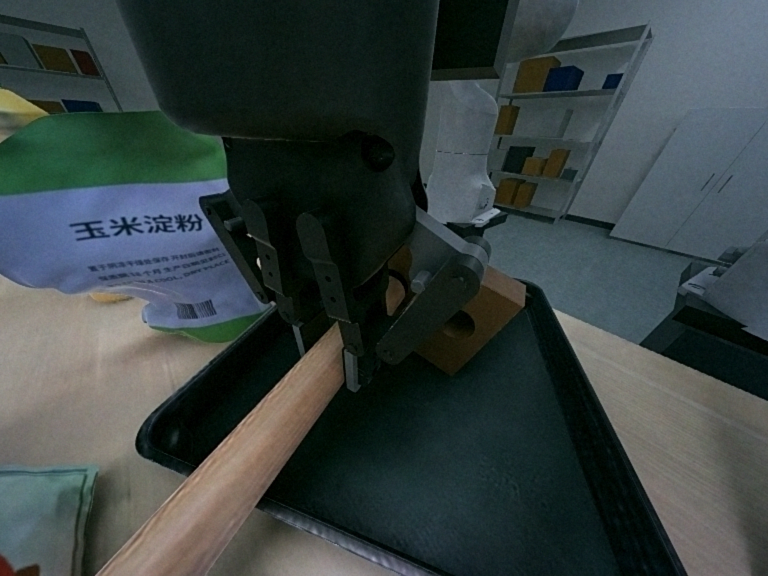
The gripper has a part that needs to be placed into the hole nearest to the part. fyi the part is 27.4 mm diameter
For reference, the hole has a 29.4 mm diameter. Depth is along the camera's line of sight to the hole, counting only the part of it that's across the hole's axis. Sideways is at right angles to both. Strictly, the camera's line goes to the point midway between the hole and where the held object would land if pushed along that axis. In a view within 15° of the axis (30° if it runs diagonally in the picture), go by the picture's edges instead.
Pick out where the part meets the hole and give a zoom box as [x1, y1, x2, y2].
[290, 220, 430, 360]
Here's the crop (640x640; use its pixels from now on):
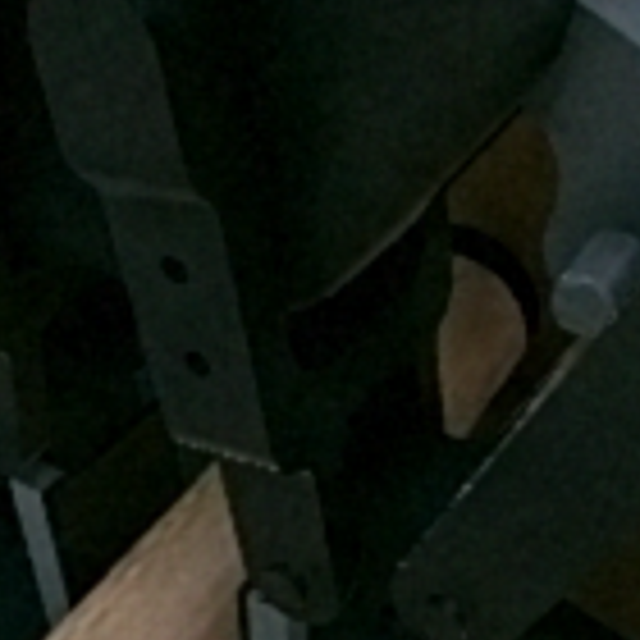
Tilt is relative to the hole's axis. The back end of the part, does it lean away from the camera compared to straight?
Yes
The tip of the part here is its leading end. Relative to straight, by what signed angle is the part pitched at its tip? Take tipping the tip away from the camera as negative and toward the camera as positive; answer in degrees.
+3°
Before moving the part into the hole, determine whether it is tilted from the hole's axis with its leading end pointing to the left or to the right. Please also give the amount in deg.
left, 3 deg
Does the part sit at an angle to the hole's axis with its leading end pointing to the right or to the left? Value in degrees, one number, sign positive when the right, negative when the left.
-3
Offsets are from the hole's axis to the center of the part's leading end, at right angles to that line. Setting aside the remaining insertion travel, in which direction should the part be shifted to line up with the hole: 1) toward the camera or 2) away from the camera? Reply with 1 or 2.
1
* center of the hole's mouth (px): (466, 296)
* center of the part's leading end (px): (460, 313)
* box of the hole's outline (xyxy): [397, 223, 539, 365]
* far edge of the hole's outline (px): (426, 337)
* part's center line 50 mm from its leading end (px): (309, 495)
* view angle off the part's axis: 46 deg
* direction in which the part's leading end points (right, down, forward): [0.48, -0.55, 0.69]
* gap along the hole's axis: 1 mm
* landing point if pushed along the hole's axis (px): (464, 309)
